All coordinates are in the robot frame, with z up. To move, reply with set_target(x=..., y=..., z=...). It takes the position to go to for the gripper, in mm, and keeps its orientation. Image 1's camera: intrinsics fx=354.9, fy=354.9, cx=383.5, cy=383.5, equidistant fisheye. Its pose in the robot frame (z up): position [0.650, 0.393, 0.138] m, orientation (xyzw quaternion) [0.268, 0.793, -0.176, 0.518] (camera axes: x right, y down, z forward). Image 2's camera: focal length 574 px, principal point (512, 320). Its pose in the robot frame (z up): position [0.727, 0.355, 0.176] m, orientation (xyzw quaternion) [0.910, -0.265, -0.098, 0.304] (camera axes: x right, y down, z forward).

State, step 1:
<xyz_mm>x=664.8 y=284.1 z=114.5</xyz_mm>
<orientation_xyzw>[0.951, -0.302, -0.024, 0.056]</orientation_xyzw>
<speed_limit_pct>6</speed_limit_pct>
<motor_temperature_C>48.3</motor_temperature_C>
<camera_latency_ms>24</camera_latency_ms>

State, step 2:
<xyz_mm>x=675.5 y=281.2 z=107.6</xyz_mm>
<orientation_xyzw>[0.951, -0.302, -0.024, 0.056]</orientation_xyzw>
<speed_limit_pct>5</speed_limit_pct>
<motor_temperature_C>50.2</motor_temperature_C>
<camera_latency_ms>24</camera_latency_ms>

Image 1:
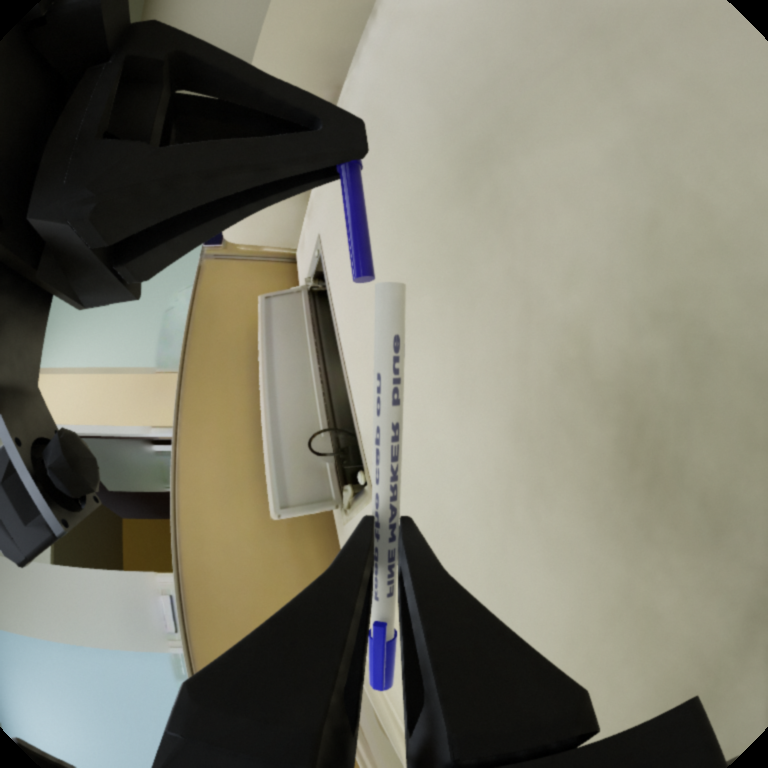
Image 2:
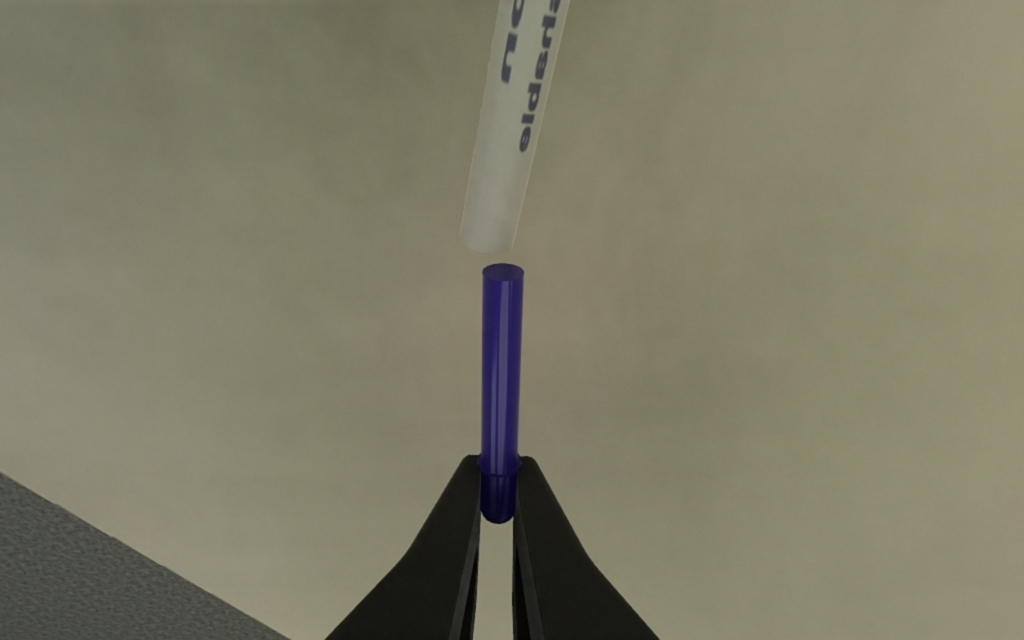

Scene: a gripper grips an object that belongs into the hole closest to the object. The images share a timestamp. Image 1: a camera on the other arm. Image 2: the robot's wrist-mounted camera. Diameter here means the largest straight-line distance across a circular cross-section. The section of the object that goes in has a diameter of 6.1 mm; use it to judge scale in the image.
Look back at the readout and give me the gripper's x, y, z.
x=675.5 y=281.2 z=107.6
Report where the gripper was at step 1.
x=664.8 y=284.1 z=114.5
